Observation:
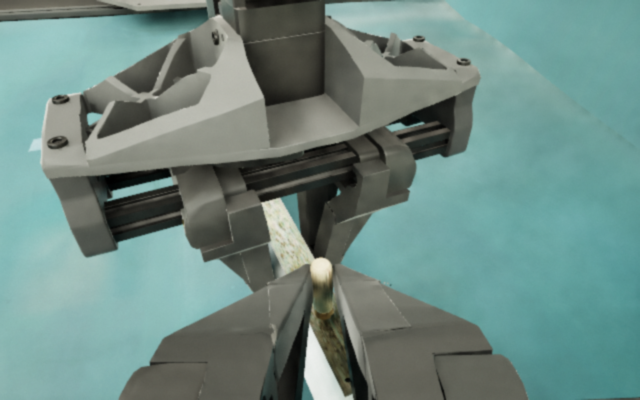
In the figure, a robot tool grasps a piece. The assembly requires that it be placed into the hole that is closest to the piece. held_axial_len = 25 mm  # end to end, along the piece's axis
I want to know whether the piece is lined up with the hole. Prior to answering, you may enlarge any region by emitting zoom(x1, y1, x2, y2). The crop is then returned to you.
zoom(270, 250, 370, 350)
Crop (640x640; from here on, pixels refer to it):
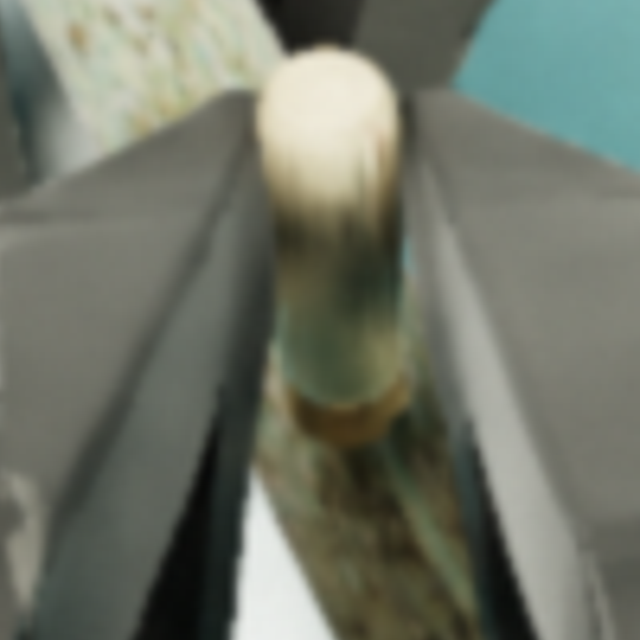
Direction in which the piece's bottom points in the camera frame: [0.05, 0.80, 0.60]

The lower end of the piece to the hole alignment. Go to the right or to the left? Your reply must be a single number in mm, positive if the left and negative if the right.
-0.2

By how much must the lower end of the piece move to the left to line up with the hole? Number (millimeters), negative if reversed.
-0.2
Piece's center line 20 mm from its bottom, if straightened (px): [352, 162]
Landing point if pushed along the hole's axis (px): [340, 422]

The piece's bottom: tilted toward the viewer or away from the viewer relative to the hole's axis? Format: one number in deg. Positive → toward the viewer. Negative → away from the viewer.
4.3

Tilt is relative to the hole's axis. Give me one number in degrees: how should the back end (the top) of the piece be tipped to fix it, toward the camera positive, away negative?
+4.3°

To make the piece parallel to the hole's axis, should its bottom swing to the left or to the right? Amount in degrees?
Left, 4.0°

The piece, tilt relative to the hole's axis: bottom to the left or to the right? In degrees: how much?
Right, 4.0°
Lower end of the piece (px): [343, 369]

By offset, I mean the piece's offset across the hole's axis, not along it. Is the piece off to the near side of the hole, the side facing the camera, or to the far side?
near
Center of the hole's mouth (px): [345, 389]
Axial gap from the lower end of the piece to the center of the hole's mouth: 5.7 mm
